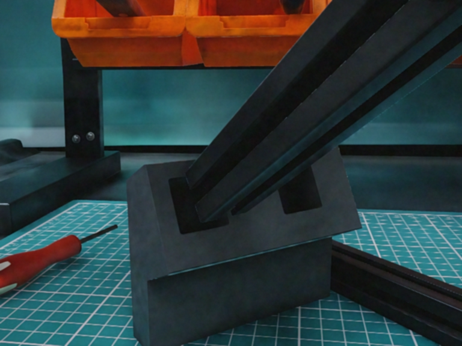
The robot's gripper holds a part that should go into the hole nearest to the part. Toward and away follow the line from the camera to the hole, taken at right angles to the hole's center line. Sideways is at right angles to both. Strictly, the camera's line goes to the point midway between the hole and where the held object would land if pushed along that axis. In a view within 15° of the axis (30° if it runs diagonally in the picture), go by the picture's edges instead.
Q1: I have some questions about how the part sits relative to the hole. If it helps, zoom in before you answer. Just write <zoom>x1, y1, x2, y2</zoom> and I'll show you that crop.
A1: <zoom>160, 80, 400, 320</zoom>
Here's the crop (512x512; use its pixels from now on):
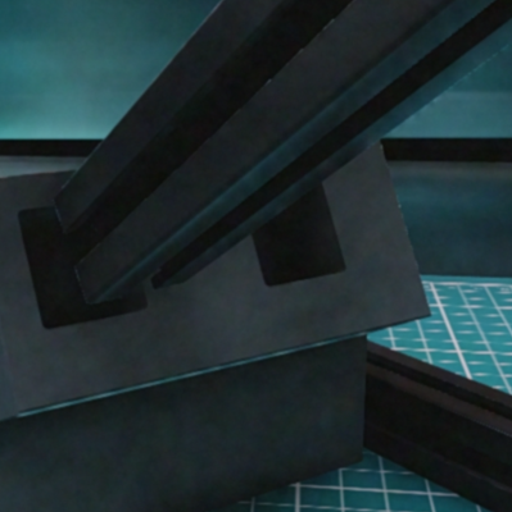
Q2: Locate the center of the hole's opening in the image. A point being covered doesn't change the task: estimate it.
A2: x=83, y=261
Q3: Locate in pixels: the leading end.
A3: x=121, y=239
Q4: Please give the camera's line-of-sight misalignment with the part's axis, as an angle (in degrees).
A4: 31°
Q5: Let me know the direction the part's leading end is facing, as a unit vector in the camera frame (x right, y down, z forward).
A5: [-0.40, 0.38, 0.84]
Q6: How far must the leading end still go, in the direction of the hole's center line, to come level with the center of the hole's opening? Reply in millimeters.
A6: 15 mm
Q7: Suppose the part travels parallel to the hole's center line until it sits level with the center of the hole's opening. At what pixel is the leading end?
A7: x=83, y=259
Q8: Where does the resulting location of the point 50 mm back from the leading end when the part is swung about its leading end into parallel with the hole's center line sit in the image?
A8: x=293, y=145
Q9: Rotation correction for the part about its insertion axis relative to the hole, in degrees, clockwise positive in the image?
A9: +2
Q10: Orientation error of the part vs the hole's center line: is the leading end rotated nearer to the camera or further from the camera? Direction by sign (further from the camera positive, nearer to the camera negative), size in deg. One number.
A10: 2
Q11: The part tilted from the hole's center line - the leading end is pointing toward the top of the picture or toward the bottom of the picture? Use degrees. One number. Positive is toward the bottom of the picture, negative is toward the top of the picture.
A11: 7
